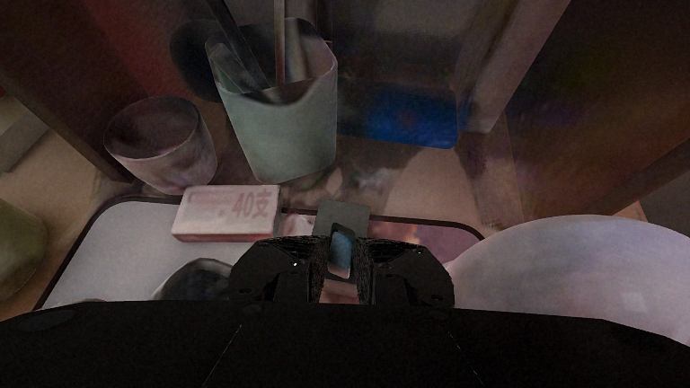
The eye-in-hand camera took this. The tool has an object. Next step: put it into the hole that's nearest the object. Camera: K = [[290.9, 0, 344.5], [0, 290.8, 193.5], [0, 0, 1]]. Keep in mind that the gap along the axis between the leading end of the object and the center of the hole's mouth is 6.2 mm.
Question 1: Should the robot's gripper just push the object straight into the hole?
No. Swing the object's tail end 4.0 degrees toward the camera, pivoting on its leading end. Shift the object 14.1 mm away from the camera. Then guide it straight in.
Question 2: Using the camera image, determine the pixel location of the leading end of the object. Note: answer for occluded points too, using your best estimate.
(340, 260)
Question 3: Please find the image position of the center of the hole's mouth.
(341, 242)
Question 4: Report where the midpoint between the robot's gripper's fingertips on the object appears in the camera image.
(340, 245)
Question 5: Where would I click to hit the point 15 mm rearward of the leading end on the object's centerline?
(341, 249)
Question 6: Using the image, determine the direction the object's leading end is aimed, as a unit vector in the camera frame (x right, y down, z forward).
[-0.03, 0.59, 0.81]
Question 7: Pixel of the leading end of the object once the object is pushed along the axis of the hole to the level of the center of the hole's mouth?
(340, 264)
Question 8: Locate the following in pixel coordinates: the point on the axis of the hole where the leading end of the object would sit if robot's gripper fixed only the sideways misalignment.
(342, 238)
